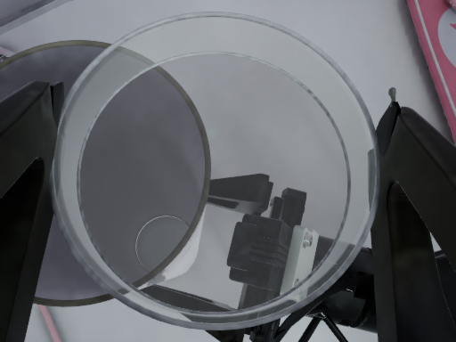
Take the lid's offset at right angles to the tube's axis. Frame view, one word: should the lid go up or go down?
up

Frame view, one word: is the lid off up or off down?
down

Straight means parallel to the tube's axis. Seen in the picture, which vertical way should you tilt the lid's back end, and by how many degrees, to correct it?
Down, 5°

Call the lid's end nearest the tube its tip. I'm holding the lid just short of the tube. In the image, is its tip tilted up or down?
Down

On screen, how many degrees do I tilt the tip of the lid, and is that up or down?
5°, up

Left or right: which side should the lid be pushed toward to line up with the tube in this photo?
left
